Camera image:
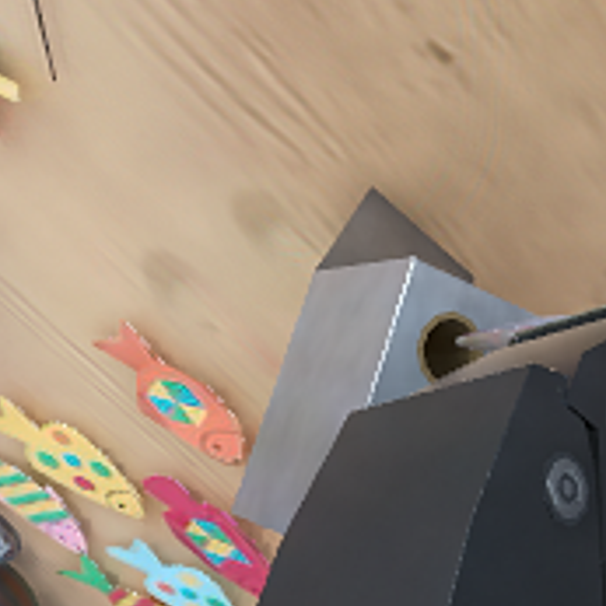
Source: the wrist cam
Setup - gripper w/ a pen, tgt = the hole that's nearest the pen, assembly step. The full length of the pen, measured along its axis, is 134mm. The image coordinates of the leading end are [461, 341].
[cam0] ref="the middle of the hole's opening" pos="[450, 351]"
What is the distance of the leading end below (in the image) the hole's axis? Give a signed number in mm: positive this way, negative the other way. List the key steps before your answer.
Leading end at [461, 341], hole at [450, 351]
Gap along the axis ≈ 0.8 mm
Pushed straight in, it lands at [459, 341]
Its miss has a component of 9.9 px toward the top of the picture
Scale that way ≈ 5.52 px/mm
Offset = 9.9 / 5.52 = 1.8 mm
Final answer: -1.8
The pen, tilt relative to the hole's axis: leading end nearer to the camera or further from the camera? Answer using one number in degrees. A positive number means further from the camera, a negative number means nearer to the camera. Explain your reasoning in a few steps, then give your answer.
If it were straight, the pen would be seen about 34° from end-on
It's seen about 34° from end-on
Its rear end leans 34 - 34 = 0°
Final answer: 0
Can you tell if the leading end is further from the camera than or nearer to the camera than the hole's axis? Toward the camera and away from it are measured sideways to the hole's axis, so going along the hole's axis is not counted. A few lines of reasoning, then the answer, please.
Leading end at [461, 341], hole at [450, 351]
Gap along the axis ≈ 0.8 mm
Pushed straight in, it lands at [459, 341]
Its miss has a component of 8.0 px further from the camera
Scale that way ≈ 4.58 px/mm
Offset = 8.0 / 4.58 = 1.7 mm
Final answer: further
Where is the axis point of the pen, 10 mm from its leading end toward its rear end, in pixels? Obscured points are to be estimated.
[493, 340]
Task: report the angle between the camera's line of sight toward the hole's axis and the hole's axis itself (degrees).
33°
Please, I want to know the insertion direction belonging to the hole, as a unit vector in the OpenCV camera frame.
[-0.56, 0.08, 0.83]
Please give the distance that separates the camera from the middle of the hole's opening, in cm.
17.0 cm
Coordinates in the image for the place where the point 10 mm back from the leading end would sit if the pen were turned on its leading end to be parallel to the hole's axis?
[493, 341]
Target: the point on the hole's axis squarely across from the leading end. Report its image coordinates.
[453, 351]
